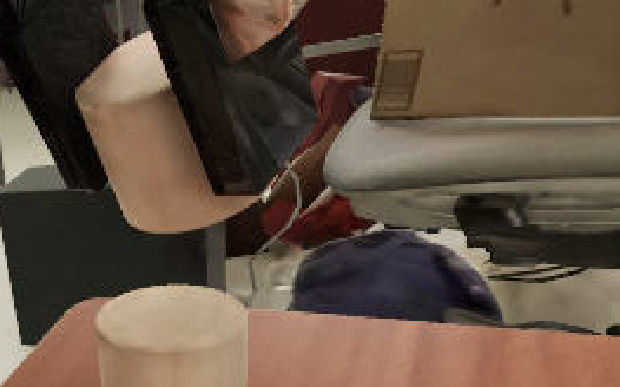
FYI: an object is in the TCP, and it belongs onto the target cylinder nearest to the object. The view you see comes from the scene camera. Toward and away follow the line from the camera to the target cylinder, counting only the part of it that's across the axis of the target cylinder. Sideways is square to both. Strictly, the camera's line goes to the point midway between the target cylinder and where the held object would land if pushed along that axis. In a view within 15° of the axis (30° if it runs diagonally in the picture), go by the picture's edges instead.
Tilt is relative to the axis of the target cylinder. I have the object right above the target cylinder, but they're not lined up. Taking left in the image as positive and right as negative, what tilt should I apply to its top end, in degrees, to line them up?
-13.6°
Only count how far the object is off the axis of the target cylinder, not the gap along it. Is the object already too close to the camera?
No
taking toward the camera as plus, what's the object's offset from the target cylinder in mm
-10.4 mm
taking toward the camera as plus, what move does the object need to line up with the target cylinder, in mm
+10.4 mm
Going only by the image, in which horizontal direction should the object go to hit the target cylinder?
Leftward
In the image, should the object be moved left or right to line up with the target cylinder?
Left
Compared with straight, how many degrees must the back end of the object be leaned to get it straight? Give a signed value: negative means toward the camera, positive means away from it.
+14.5°
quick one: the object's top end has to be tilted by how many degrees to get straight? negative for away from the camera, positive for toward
-14.5°
